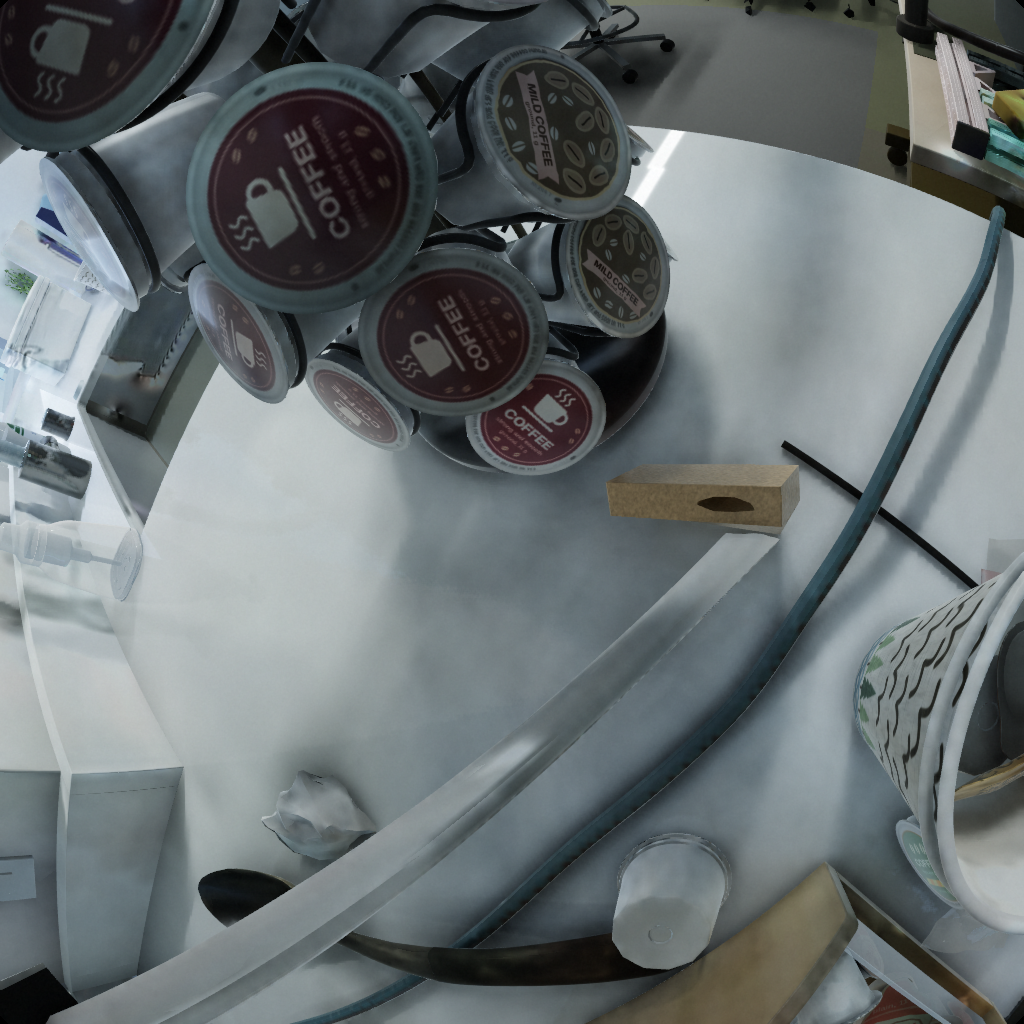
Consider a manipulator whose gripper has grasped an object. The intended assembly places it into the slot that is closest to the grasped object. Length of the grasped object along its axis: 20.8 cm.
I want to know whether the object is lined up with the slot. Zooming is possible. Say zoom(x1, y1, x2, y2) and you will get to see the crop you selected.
zoom(640, 490, 830, 680)
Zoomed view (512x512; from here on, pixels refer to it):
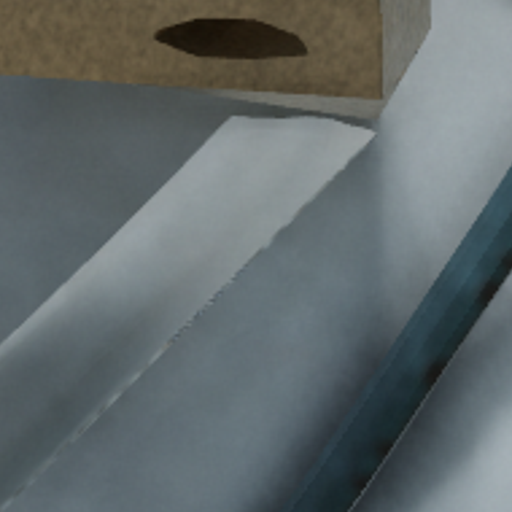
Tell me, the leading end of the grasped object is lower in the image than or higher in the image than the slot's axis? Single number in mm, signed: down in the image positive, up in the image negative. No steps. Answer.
+5.3
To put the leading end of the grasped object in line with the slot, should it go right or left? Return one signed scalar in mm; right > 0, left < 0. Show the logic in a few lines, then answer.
Leading end at (304, 121), slot at (229, 38)
Gap along the axis ≈ 2.3 mm
Pushed straight in, it lands at (310, 113)
Its miss has a component of 95.3 px right
Scale that way ≈ 9.07 px/mm
Offset = 95.3 / 9.07 = 10.5 mm
Answer: -10.5
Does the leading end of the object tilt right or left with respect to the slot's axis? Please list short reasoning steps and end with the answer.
Leading end at (304, 121)
50 mm back along its center line: (135, 341)
If it were straight, that would be at (97, 357)
The difference has a component of 33.4 px right
At about 13.06 px/mm, that's 33.4 / 13.06 = 2.6 mm
Its rear end leans asin(2.6 / 50) = 3° that way, so its leading end points left
Answer: left
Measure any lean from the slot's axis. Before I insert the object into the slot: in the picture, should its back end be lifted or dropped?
Dropped
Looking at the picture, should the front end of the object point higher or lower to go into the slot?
higher
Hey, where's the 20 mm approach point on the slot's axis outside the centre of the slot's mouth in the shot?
(157, 102)
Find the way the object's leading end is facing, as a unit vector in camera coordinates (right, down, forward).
[0.64, -0.27, 0.72]
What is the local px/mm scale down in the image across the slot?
8.9
